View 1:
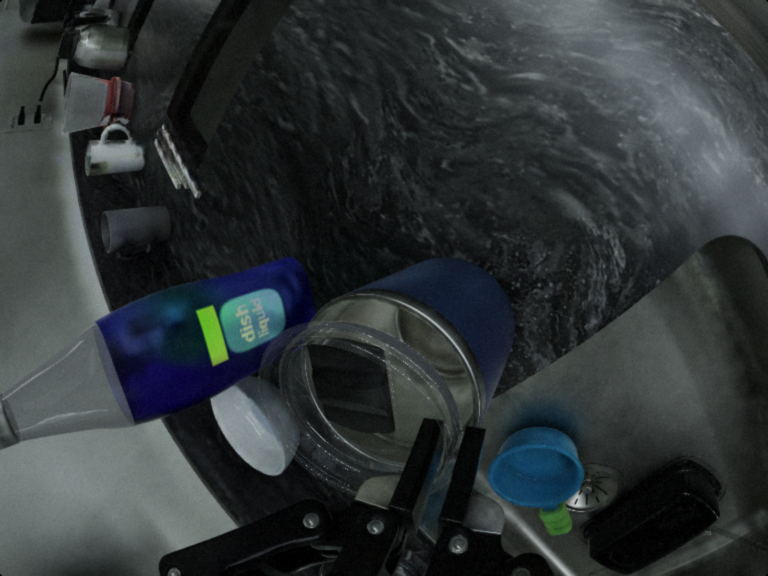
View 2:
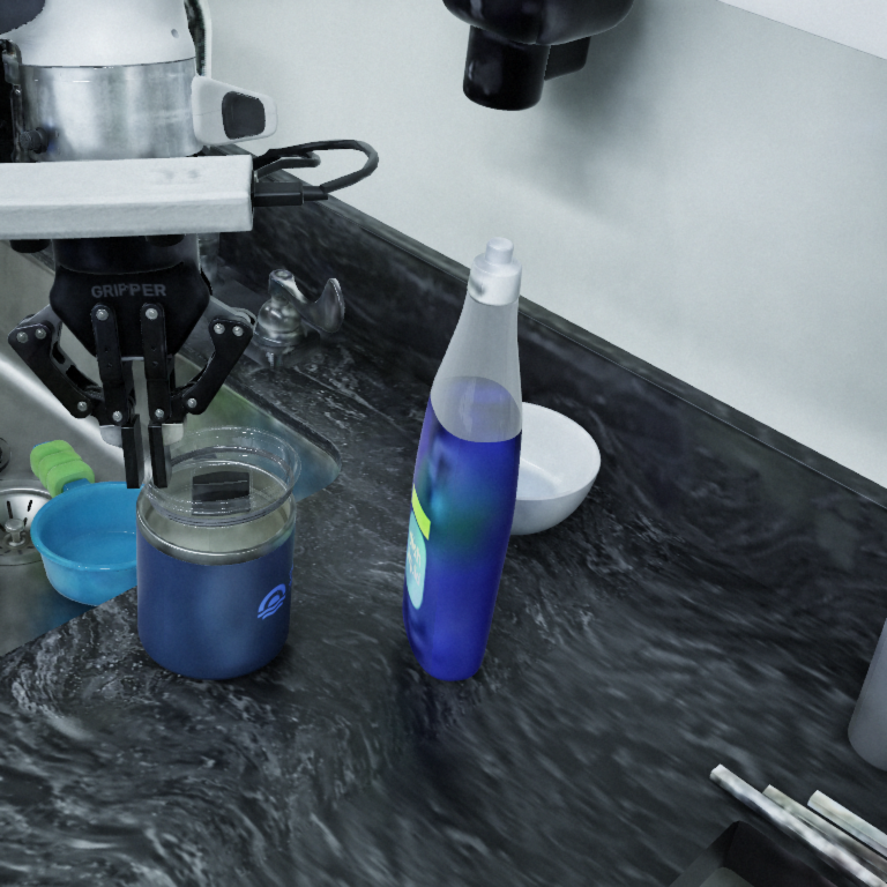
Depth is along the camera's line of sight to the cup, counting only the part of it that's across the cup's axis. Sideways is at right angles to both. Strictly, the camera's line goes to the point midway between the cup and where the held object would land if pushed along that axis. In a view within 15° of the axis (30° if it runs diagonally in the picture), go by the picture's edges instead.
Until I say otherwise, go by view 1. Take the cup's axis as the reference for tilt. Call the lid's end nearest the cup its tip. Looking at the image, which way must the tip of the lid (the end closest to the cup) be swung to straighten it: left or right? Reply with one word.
right

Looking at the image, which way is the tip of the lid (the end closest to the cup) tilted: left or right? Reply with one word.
left

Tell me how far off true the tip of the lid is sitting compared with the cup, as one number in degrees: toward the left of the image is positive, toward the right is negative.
8°

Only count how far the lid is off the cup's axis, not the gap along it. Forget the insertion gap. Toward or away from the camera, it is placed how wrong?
Too far away from the camera

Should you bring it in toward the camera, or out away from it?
In toward the camera
